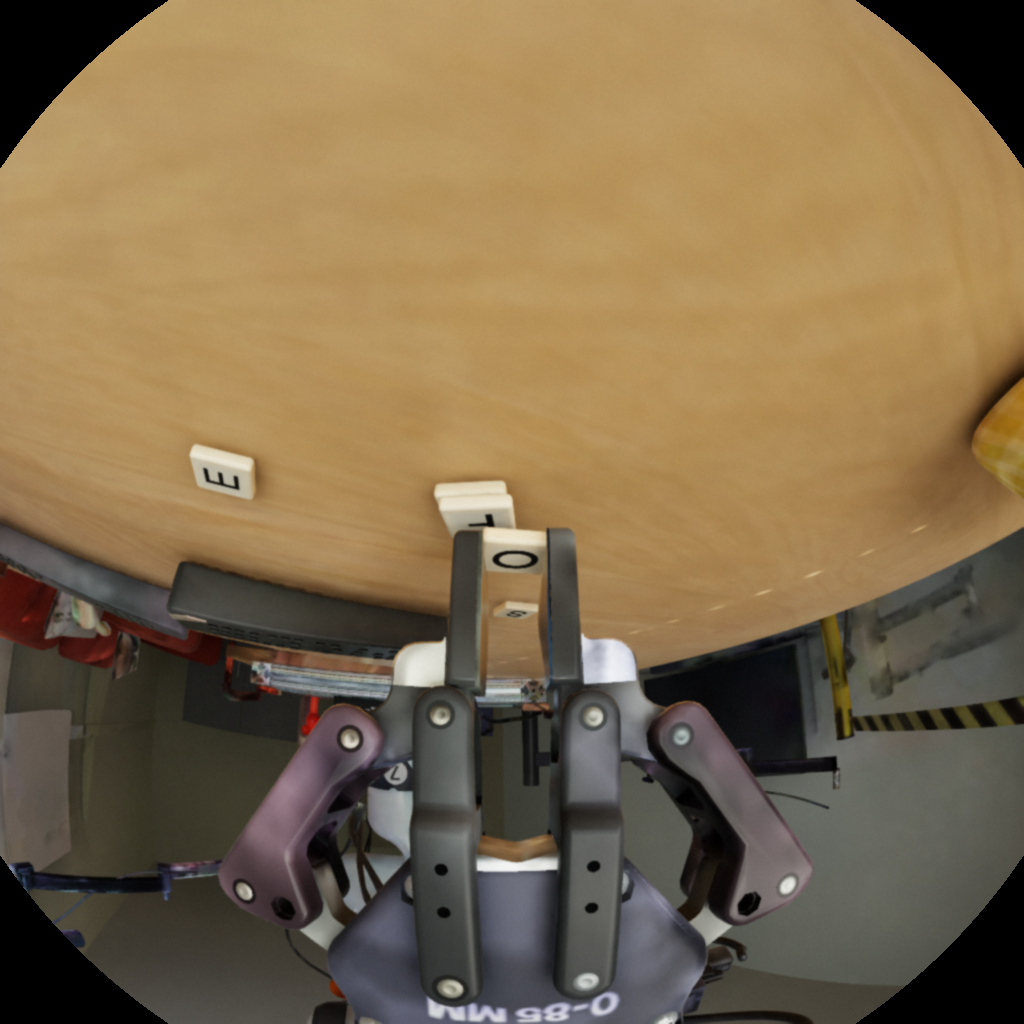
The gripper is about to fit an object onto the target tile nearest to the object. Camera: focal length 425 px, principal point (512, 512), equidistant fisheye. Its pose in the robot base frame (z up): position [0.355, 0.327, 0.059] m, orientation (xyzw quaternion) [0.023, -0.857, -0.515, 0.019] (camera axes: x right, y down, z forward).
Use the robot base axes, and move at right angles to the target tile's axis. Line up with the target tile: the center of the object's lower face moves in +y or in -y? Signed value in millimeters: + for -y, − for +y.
-0.5

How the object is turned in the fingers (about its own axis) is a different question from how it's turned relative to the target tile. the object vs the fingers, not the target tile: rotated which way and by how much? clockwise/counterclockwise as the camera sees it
clockwise, 9°

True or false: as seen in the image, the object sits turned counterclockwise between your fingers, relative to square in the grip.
False

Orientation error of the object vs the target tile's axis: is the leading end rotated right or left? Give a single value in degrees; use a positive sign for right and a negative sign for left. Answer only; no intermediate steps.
1

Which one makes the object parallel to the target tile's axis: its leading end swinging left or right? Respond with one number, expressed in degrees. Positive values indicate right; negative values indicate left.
-1

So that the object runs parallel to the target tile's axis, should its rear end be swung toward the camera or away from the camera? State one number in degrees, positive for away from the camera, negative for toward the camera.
4

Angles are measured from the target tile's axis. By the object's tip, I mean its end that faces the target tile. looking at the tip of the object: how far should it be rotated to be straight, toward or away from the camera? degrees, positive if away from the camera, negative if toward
-4°

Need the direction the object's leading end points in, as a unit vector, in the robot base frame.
[-0.01, 0.06, -1.00]

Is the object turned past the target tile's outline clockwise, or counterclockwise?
clockwise

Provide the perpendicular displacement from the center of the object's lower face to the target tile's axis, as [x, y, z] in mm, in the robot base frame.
[9.5, 0.5, 0.0]

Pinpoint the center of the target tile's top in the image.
(479, 524)

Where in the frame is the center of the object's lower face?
(514, 545)

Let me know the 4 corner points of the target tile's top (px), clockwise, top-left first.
(436, 509), (512, 506), (516, 538), (451, 540)

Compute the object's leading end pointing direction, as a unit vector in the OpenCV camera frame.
[0.00, -0.85, 0.52]

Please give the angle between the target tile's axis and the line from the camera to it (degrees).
64 deg

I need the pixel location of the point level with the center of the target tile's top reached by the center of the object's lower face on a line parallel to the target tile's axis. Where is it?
(514, 524)

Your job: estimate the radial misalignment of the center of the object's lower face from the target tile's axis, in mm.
9.5 mm
